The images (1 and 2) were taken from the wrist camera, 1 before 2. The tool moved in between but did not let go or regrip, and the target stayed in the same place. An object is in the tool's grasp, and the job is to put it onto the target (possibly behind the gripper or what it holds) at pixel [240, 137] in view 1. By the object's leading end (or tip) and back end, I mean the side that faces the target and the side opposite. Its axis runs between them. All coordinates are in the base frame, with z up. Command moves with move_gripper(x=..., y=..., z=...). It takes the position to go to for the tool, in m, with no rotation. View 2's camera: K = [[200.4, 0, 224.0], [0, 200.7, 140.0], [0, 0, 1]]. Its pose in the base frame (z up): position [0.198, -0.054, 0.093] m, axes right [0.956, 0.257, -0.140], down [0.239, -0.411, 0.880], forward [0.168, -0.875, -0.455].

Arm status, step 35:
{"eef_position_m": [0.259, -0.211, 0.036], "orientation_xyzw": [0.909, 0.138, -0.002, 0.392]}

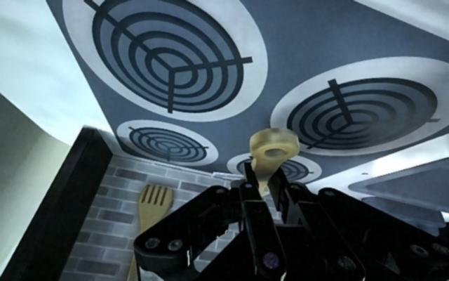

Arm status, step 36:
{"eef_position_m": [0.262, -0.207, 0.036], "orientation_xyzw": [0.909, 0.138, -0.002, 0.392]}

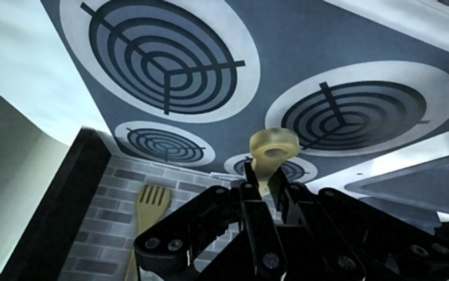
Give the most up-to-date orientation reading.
[0.909, 0.138, -0.002, 0.392]
